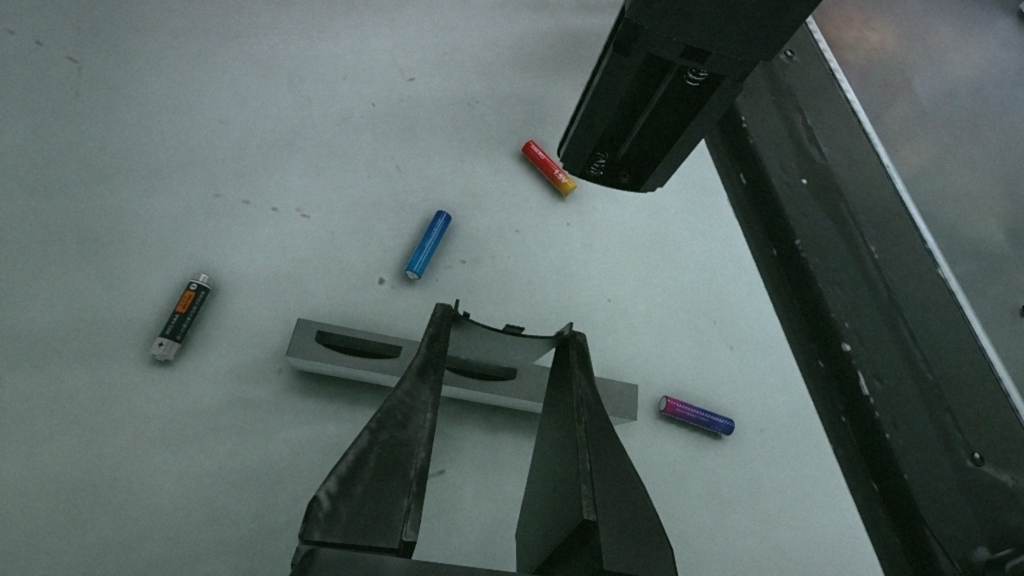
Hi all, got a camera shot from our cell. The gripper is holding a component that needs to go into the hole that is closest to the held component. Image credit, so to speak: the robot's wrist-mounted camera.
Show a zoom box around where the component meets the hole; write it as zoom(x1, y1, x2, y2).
zoom(390, 260, 540, 410)
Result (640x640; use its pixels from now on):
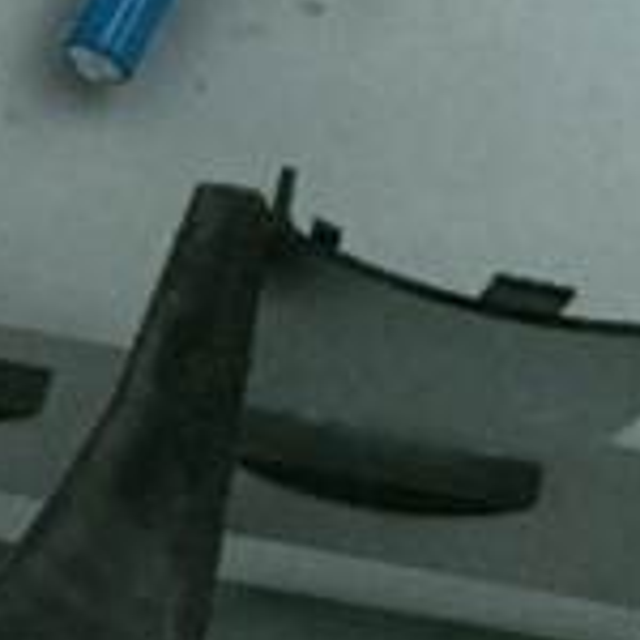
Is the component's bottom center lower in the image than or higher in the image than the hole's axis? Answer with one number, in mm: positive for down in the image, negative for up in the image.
-1
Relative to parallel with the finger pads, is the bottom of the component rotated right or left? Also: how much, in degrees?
1° right
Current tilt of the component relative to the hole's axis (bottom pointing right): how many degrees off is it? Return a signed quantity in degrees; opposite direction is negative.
3
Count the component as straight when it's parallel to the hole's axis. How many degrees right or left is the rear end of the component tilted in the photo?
3° left.
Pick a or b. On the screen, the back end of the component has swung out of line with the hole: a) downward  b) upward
a
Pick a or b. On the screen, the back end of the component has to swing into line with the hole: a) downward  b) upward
b
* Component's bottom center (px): (425,402)
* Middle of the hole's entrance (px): (370,469)
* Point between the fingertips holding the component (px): (471,377)
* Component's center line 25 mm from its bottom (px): (464,352)
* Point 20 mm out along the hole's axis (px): (402,431)
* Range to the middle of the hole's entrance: 23.6 cm
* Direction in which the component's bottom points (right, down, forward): [-0.18, 0.30, 0.94]
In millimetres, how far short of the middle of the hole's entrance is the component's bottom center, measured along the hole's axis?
Hard to tell when looking along the axis: roughly 20 to 44 mm. A look from the side would settle it.
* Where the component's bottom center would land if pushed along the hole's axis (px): (375,463)
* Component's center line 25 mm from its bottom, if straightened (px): (478,337)
